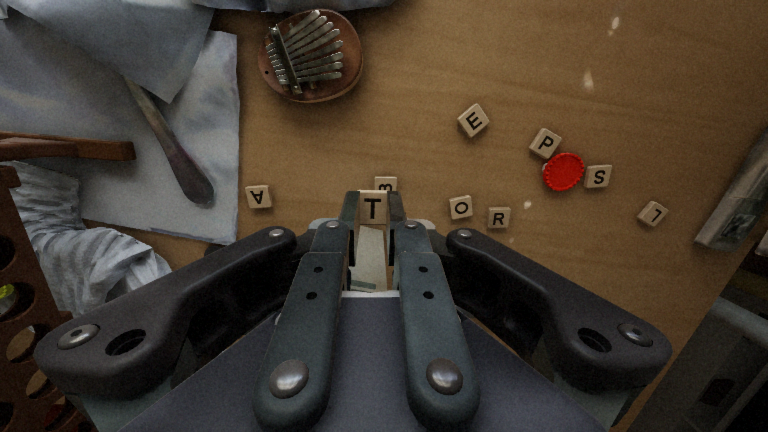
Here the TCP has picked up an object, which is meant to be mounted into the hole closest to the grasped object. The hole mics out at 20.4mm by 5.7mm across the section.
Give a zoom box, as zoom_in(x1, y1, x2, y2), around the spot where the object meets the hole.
zoom_in(280, 160, 440, 320)
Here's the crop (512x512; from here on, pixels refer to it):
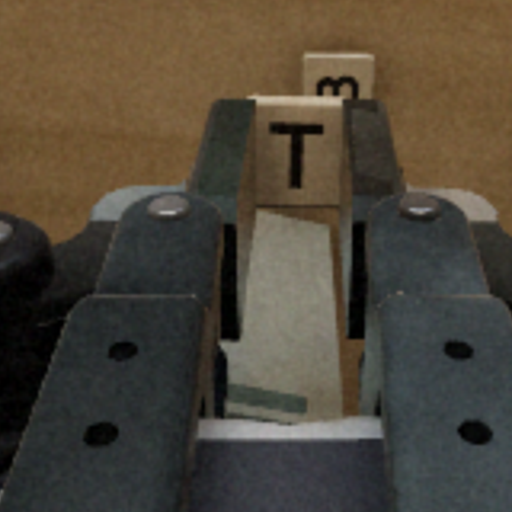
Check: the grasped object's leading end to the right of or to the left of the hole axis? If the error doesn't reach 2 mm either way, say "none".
none
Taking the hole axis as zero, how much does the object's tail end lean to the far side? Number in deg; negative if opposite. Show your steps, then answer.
If it were straight, the object would be seen about 69° from end-on
It's seen about 72° from end-on
Its tail end leans 72 - 69 = 3° to the far side, so its leading end points to the near side
=> +3
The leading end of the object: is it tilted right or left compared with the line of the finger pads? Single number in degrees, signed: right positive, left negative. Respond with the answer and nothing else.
0
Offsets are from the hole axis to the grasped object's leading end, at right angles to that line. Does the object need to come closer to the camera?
Yes.
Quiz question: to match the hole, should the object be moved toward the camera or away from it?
Toward it
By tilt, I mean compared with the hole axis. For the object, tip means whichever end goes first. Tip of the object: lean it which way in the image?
Left
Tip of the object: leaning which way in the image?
Right
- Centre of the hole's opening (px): [250, 396]
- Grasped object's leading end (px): [297, 206]
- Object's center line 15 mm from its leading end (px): [298, 121]
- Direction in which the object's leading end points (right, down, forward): [-0.03, 0.96, 0.27]
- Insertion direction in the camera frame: [-0.24, 0.92, 0.32]
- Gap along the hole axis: 35.1 mm
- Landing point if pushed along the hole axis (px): [255, 376]
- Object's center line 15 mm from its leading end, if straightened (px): [316, 124]
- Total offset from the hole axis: 6.3 mm
